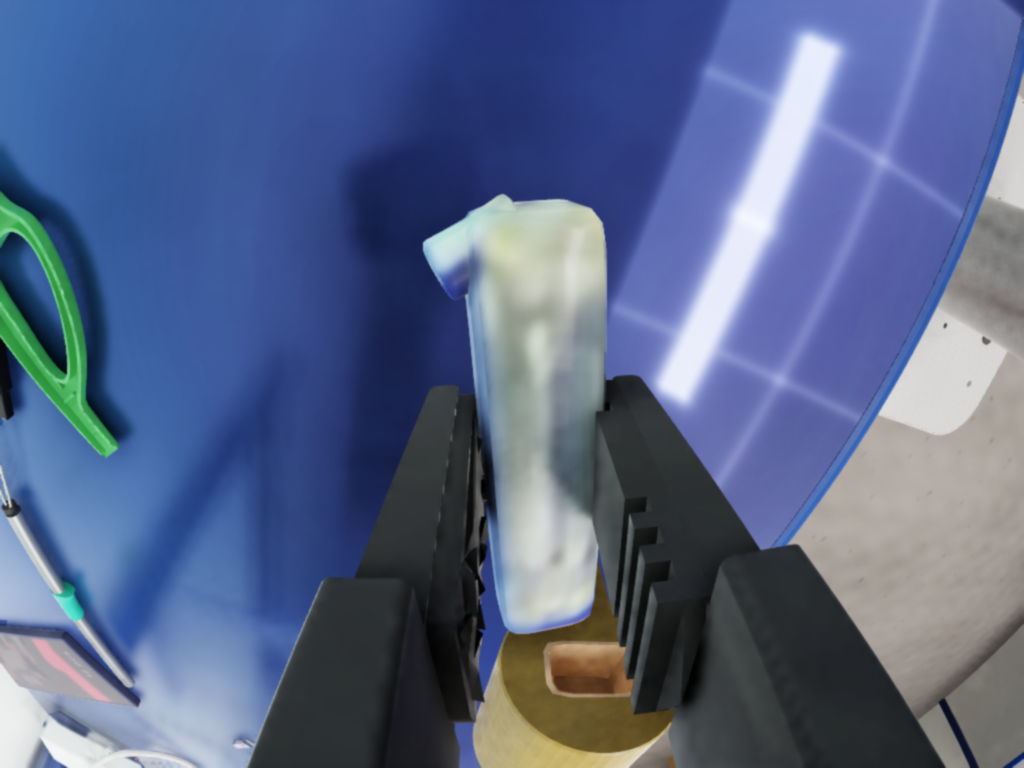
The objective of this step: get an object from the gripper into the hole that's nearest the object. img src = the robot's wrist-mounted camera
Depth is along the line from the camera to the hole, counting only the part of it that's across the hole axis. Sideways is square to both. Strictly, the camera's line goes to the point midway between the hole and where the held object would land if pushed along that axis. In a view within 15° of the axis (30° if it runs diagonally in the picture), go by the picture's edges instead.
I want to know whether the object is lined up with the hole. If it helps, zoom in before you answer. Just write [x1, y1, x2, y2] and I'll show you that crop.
[290, 260, 740, 710]
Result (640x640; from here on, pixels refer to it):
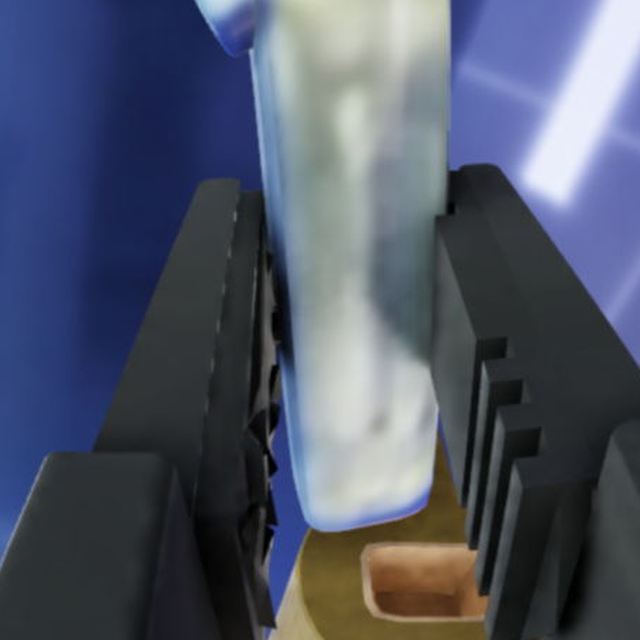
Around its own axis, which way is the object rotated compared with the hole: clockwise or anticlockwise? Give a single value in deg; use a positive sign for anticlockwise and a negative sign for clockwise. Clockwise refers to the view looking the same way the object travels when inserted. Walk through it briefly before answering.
Across its leading end, its midline runs from [306, 514] to [418, 492]
Matched to the hole, that would run from [305, 508] to [420, 498]
So it's rolled about 8° anticlockwise
So: 8
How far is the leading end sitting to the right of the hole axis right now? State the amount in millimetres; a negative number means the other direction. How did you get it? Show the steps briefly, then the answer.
Leading end at [362, 503], hole at [433, 581]
Gap along the axis ≈ 8.7 mm
Pushed straight in, it lands at [345, 544]
Its miss has a component of 95.2 px to the left
Scale that way ≈ 8.24 px/mm
Offset = 95.2 / 8.24 = 11.6 mm
So: -11.6
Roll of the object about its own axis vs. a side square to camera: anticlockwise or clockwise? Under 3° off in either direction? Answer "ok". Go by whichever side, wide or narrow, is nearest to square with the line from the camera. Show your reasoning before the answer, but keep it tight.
Across its leading end, its midline runs from [306, 514] to [418, 492]
Square to the camera, that would run from [305, 505] to [420, 500]
So it's rolled about 12° anticlockwise
So: Anticlockwise
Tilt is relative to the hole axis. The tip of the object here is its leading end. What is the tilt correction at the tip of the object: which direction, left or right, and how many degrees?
Left, 14°
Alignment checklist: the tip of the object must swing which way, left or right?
left
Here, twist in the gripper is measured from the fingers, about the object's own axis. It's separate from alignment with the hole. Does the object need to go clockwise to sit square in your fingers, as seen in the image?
Yes
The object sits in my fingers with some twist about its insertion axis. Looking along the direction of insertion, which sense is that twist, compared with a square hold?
Counterclockwise
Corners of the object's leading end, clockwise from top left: [300, 487], [408, 466], [428, 518], [312, 542]
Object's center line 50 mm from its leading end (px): [345, 69]
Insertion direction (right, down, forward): [-0.19, 0.86, 0.47]
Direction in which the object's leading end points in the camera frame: [0.06, 0.90, 0.44]
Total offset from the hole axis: 11.6 mm
